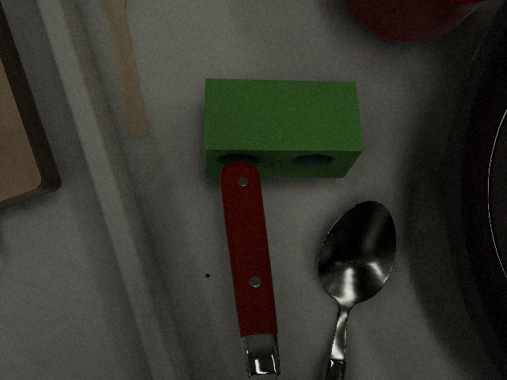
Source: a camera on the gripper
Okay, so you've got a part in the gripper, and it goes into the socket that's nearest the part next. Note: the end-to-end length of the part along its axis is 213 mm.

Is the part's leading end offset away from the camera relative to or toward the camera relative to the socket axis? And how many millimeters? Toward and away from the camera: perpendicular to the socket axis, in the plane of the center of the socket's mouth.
Toward, 3.9 mm

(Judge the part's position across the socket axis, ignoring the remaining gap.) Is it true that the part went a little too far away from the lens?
No
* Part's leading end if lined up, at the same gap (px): (238, 166)
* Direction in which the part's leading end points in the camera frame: [-0.11, -0.77, 0.63]

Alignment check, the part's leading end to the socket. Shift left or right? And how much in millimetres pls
0.0 mm

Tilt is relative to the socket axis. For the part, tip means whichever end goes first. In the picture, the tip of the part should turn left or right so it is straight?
right

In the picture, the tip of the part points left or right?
left
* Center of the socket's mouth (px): (237, 159)
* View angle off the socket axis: 66.4 deg
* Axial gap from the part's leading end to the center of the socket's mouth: 3.3 mm
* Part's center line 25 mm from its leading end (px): (242, 204)
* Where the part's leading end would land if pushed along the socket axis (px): (237, 156)

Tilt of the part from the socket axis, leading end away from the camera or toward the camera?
Away
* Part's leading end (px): (237, 162)
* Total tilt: 19.3 deg
